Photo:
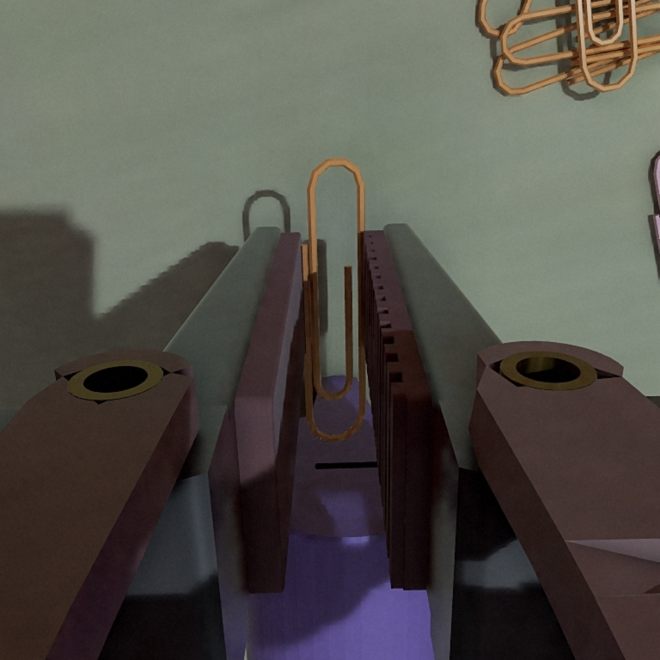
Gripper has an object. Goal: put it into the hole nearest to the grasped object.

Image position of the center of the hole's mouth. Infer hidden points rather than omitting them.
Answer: (346, 465)
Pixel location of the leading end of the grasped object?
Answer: (337, 441)
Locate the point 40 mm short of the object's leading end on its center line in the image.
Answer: (331, 207)
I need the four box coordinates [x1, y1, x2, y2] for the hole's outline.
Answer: [314, 461, 379, 469]
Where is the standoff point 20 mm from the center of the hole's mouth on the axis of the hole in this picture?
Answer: (345, 359)
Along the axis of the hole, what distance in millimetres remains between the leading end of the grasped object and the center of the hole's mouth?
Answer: 4.7 mm
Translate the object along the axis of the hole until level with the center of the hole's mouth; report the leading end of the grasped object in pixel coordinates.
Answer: (337, 464)
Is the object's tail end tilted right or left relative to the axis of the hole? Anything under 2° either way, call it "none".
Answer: none
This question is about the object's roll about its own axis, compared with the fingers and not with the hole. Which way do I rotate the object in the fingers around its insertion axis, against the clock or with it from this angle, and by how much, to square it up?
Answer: With the clock, 15°
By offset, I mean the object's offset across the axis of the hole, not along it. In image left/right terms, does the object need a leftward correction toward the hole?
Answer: No
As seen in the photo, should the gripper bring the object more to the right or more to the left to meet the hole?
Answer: It should bring it more to the right.
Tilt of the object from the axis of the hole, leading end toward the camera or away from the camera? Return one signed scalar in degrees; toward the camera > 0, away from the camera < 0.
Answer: 1
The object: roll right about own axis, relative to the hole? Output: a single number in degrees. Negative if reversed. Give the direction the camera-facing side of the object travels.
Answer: 14
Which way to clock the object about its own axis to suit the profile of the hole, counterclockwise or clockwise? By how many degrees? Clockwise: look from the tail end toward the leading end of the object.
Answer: clockwise, 14°
